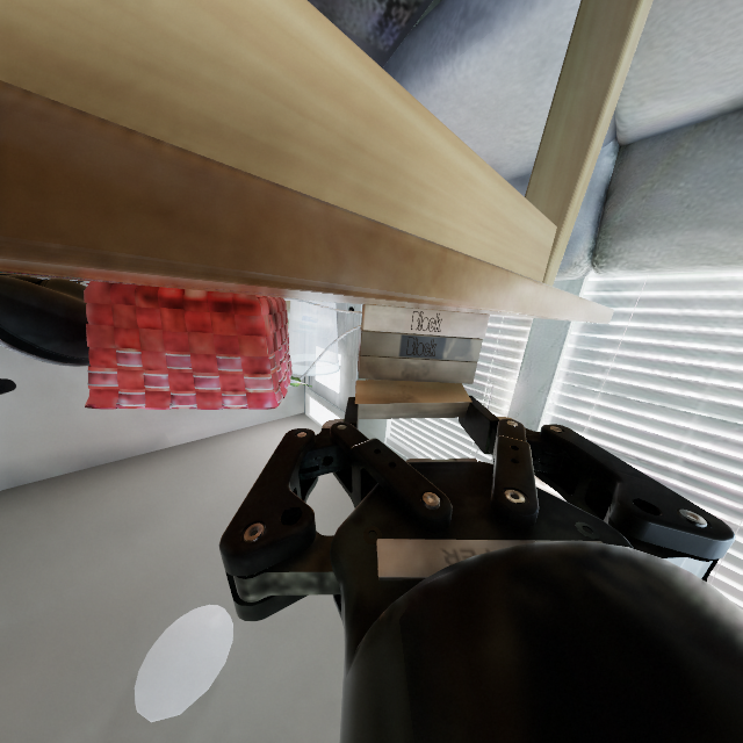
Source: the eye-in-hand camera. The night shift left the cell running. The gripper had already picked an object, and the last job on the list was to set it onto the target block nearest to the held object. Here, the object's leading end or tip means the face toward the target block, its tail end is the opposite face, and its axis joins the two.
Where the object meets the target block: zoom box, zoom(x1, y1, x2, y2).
zoom(320, 280, 550, 510)
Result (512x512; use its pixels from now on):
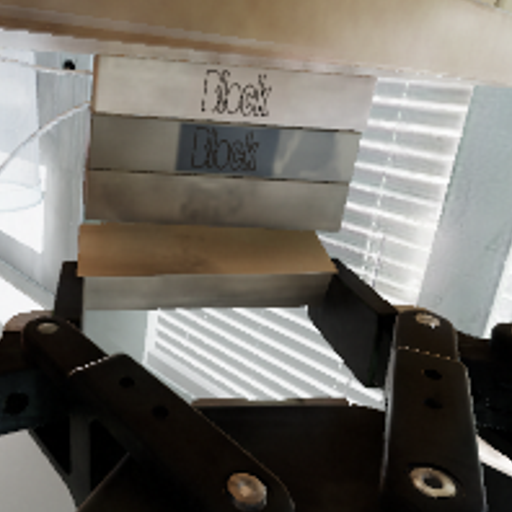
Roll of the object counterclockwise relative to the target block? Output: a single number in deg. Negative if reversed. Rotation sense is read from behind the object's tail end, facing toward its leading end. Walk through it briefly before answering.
Across its leading end, its midline runs from (77, 247) to (323, 244)
Matched to the target block, that would run from (77, 252) to (321, 240)
So it's rolled about 3° counterclockwise
Answer: 3
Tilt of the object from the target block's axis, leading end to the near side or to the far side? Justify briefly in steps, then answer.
Leading end at (201, 246)
10 mm back along its center line: (198, 270)
If it were straight, that would be at (197, 276)
The difference has a component of 4.3 px to the far side
At about 1.23 px/mm, that's 4.3 / 1.23 = 3.5 mm
Its tail end leans asin(3.5 / 10) = 20° that way, so its leading end points to the near side
Answer: near side
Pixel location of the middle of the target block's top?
(205, 214)
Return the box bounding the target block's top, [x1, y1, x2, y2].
[81, 197, 342, 233]
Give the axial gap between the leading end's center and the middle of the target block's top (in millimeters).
8.8 mm
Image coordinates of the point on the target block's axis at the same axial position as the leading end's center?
(201, 241)
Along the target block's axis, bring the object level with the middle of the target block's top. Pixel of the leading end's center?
(205, 218)
